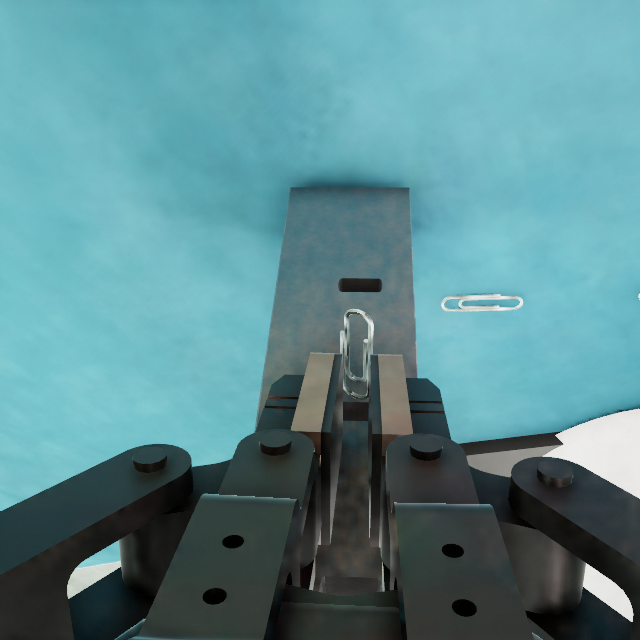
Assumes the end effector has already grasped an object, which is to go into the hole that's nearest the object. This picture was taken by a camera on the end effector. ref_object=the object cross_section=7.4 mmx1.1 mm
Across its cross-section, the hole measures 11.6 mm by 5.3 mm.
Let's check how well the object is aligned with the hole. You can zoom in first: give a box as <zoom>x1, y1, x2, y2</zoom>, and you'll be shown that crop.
<zoom>300, 310, 470, 480</zoom>
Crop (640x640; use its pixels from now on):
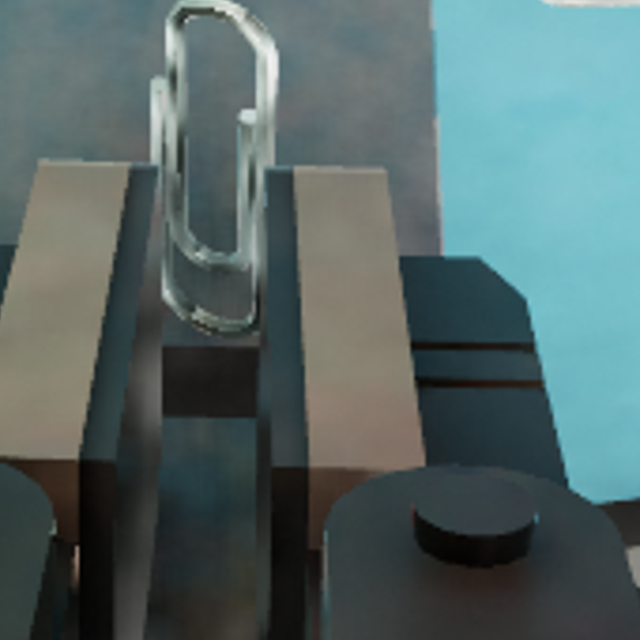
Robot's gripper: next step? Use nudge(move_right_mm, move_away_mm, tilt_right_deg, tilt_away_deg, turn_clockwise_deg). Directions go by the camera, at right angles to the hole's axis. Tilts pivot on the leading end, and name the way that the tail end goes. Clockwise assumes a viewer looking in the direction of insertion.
nudge(0.0, -2.2, 0, 0, -24)
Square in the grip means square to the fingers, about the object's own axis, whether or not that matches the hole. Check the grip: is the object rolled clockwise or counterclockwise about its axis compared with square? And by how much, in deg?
Clockwise, 24.1°
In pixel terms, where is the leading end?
[212, 330]
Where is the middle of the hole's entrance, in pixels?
[212, 381]
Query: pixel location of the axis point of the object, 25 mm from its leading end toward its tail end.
[212, 39]
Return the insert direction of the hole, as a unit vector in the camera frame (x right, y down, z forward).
[0.04, 0.70, 0.71]
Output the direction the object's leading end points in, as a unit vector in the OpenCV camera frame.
[0.03, 0.70, 0.72]
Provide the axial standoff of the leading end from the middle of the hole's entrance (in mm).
2.2 mm
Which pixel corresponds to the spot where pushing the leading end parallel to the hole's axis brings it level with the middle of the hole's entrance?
[212, 352]
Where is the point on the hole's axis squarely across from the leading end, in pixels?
[211, 359]
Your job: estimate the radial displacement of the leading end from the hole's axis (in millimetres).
2.2 mm
